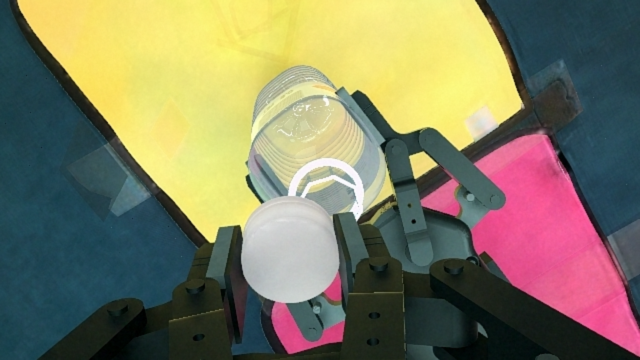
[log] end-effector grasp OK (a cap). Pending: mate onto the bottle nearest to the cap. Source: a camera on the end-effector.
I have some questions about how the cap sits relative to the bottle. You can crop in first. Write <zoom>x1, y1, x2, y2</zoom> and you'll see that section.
<zoom>140, 50, 420, 330</zoom>
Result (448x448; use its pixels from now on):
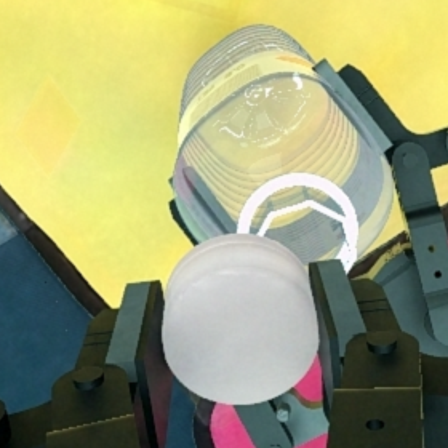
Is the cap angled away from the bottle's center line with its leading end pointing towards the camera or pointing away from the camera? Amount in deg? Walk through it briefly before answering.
If it were straight, the cap would be seen about 23° from end-on
It's seen about 28° from end-on
Its rear end leans 28 - 23 = 5° away from the camera, so its leading end points towards the camera
Answer: Towards, 5°
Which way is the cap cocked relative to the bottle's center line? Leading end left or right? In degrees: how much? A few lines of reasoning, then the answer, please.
Leading end at (239, 300)
10 mm back along its center line: (240, 323)
If it were straight, that would be at (241, 319)
The difference has a component of 1.9 px left
At about 4.87 px/mm, that's 1.9 / 4.87 = 0.4 mm
Its rear end leans asin(0.4 / 10) = 2° that way, so its leading end points right
Answer: Right, 2°
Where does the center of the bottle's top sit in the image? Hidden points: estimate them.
(304, 252)
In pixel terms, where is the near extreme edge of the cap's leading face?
(223, 234)
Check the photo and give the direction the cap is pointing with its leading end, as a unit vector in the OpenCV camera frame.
[-0.07, -0.39, 0.92]
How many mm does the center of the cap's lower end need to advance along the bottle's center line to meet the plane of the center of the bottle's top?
26.5 mm
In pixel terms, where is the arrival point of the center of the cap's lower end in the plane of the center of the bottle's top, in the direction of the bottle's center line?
(234, 257)
